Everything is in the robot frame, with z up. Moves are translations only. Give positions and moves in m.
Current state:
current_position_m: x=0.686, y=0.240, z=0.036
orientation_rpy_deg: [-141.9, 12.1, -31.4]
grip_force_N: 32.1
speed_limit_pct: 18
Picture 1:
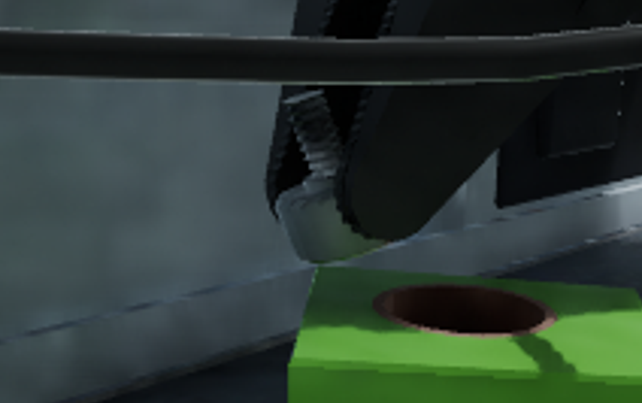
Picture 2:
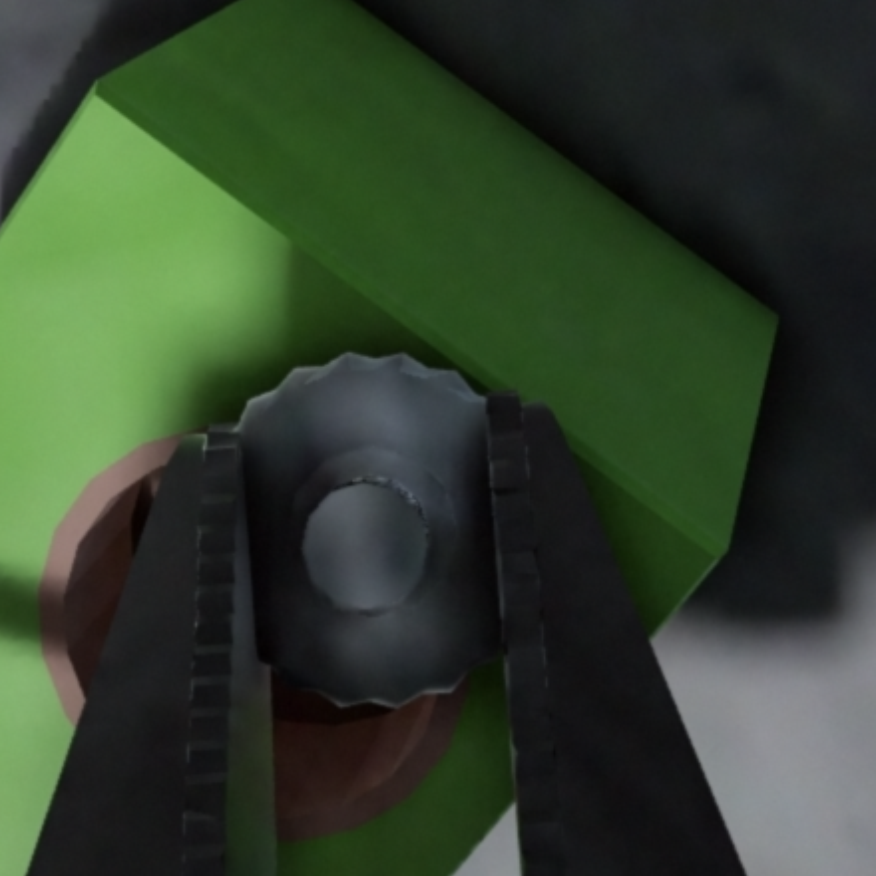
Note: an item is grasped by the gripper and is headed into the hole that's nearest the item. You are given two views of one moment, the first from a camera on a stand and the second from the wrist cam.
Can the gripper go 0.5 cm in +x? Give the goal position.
x=0.691, y=0.240, z=0.036
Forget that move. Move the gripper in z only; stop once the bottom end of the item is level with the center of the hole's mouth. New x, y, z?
x=0.686, y=0.240, z=0.031
